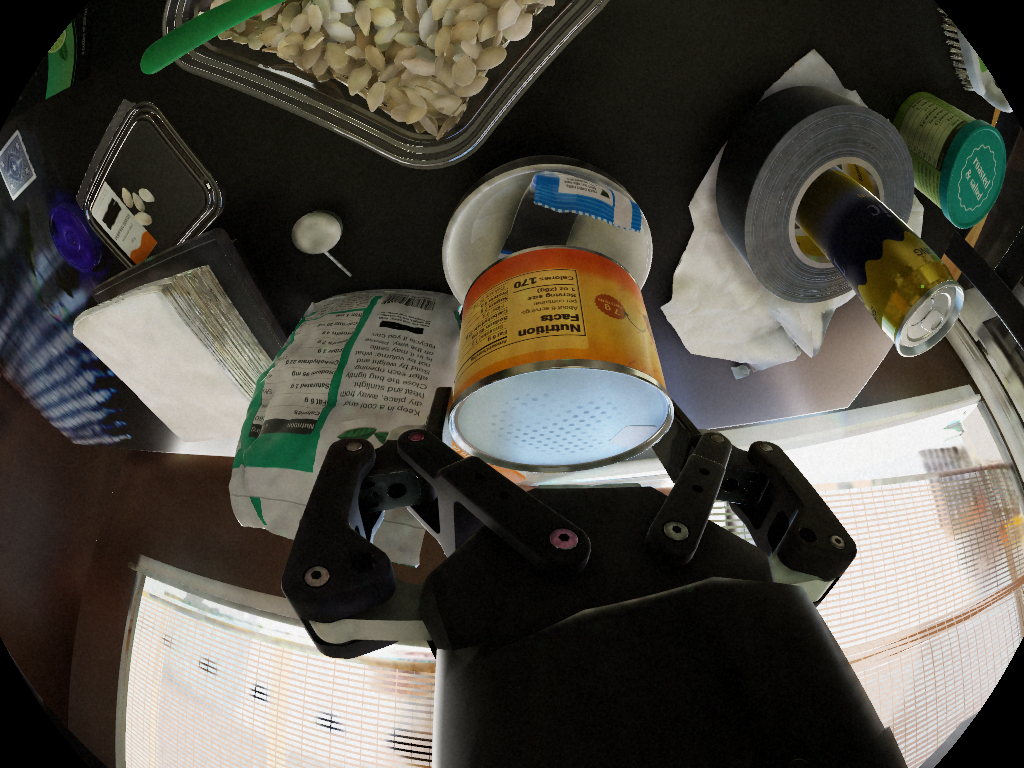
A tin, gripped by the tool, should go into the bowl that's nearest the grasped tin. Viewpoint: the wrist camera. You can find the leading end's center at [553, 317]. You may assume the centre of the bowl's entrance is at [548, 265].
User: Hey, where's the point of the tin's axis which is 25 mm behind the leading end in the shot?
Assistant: [556, 360]
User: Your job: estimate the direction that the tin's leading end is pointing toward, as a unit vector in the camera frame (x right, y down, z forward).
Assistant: [0.01, -0.84, 0.55]
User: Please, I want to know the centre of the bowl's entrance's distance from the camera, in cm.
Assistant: 21.7 cm
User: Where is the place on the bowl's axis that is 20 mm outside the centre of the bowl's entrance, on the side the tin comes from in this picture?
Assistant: [551, 287]
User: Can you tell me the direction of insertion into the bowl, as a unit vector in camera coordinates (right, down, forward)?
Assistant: [0.00, -0.78, 0.62]
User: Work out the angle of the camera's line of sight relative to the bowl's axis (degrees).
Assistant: 34.7°
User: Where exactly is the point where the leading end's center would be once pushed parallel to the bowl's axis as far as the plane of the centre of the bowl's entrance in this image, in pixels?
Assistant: [547, 265]
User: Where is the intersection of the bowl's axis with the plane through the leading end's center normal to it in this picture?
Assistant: [554, 317]
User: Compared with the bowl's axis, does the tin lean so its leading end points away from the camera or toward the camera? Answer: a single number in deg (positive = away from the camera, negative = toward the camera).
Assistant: -4.8
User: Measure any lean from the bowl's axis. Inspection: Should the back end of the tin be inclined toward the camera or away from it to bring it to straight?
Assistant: The back end should be inclined 4.8° toward the camera.
